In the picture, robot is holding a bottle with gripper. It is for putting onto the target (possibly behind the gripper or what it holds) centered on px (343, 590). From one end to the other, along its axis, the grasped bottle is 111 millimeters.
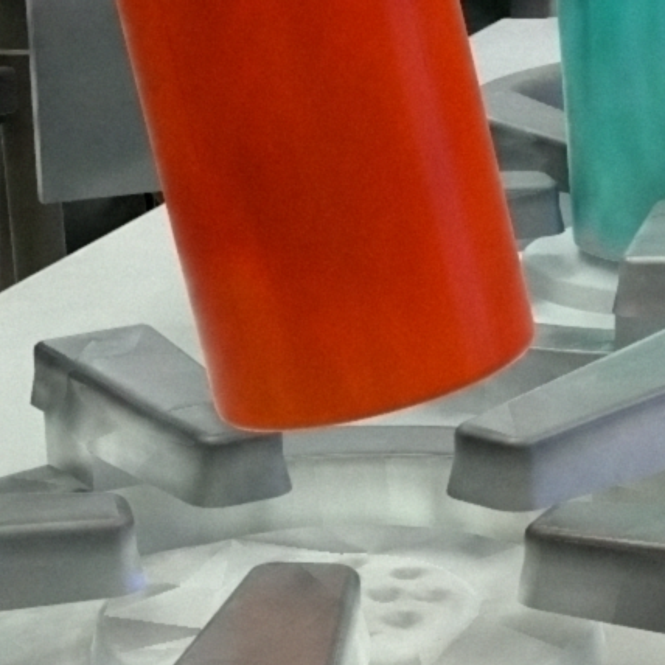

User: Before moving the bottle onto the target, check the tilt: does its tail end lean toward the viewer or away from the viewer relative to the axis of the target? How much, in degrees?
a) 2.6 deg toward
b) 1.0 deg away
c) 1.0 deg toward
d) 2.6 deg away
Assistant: d

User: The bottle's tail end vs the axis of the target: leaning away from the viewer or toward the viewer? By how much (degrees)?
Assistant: 2.6 deg away

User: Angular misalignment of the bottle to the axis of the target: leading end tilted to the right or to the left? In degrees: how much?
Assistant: 12.6 deg right

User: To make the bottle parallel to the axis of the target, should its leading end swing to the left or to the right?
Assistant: left

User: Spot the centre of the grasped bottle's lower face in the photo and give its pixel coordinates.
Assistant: (377, 379)

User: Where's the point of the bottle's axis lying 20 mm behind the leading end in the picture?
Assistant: (331, 204)

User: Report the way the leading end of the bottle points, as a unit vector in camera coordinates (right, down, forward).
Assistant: [0.27, 0.93, 0.24]

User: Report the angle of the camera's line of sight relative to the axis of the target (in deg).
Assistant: 69.6

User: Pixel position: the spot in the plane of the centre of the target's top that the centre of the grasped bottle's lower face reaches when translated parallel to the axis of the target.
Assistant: (382, 583)

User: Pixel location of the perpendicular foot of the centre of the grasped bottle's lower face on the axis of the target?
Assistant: (336, 385)

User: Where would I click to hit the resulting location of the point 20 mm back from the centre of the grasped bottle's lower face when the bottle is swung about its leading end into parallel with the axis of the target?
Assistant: (372, 199)
